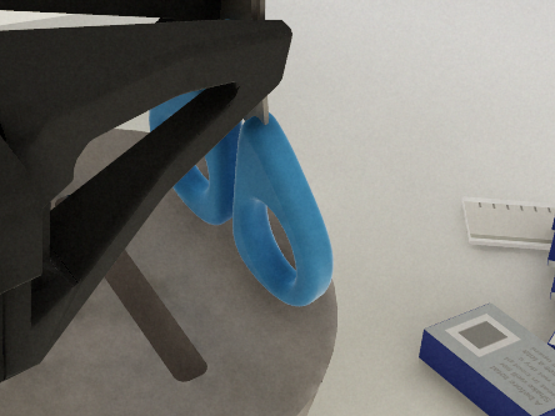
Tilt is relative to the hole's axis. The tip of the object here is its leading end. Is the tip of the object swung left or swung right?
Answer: It's swung right.

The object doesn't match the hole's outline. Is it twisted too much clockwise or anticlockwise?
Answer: anticlockwise

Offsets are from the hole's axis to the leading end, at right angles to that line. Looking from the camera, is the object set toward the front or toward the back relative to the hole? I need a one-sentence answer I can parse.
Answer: It is set toward the back.

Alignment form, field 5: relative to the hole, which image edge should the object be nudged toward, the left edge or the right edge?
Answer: Left edge

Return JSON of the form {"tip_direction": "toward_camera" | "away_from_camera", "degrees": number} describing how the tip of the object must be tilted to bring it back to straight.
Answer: {"tip_direction": "toward_camera", "degrees": 8.2}

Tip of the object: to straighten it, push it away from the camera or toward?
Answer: Toward
